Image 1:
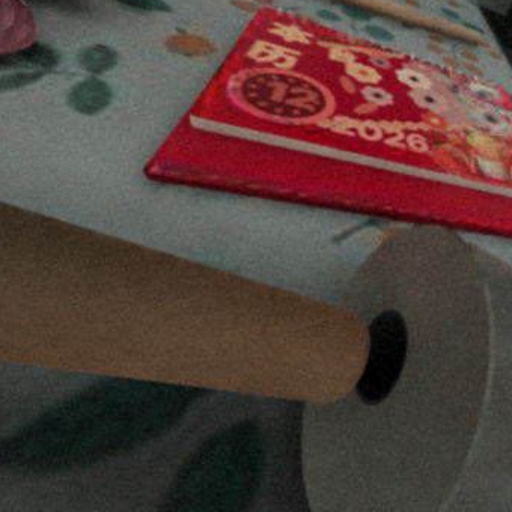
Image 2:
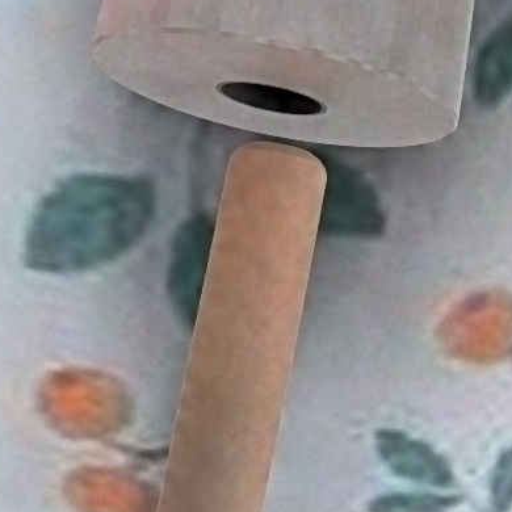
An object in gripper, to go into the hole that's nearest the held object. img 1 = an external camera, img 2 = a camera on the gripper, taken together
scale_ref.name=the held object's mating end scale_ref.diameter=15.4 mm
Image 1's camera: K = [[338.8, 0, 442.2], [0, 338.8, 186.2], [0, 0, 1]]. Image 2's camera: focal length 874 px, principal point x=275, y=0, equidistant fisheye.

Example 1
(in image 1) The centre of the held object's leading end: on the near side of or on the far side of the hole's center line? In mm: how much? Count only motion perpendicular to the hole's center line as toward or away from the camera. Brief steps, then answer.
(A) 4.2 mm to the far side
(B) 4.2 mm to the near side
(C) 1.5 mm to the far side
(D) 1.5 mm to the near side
Image 1: leading end at x=357, y=358, hole at x=379, y=354
Image 2: leading end at x=282, y=144, hole at x=271, y=99
Let g be the gap along the axis, d the offset away from image 1's camera, and s the offset downward in image 1
s ≈ 1.6 mm
In image 1 it looks 3.9 mm out along the axis: 0.83 g + 0.56 d - 0.01 s = 3.9
In image 2 it looks 6.6 mm out along the axis: 0.97 g + 0.21 d + 0.11 s = 6.6
Solving: g = 7.5 mm, d = -4.2 mm
Answer: B
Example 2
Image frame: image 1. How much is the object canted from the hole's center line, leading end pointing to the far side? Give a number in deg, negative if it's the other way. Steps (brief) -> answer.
Leading end at x=357, y=358
30 mm back along its center line: x=180, y=319
If it were straight, that would be at x=181, y=317
The difference has a component of 0.1 px to the near side
At about 1.05 px/mm, that's 0.1 / 1.05 = 0.1 mm
Its rear end leans asin(0.1 / 30) = 0° that way
Answer: 0
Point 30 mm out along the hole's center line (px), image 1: x=233, y=317
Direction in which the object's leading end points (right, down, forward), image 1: [0.70, 0.46, 0.54]
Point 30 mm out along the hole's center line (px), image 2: x=233, y=281
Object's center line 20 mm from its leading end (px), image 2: x=258, y=269
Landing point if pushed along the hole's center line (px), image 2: x=291, y=99
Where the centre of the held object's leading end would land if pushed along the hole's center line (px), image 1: x=387, y=365
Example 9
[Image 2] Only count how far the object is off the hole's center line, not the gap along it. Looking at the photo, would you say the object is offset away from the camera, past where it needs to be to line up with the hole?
No
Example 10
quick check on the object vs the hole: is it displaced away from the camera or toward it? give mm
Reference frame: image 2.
toward the camera, 2.7 mm
